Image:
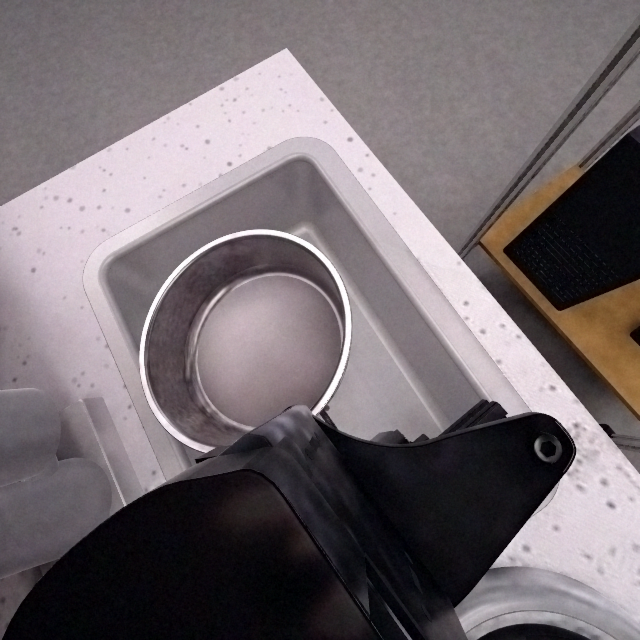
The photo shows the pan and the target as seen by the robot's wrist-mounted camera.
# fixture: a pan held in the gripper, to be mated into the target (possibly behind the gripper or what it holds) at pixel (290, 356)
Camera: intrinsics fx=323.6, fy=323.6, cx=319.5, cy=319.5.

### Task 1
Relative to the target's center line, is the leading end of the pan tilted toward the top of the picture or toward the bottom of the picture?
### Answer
Down

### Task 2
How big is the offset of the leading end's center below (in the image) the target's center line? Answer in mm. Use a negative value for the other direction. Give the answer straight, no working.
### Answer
-2.2

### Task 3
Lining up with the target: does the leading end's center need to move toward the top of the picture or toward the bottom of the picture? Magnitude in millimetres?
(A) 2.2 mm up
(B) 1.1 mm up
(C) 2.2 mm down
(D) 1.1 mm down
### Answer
C
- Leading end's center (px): [265, 346]
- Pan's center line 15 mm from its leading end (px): [252, 339]
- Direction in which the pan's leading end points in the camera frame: [0.26, 0.29, 0.92]

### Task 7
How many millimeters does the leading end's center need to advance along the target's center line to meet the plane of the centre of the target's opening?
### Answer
Unclear when looking along the axis: about 13 to 33 mm. A side view would settle it.
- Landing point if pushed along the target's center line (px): [275, 353]
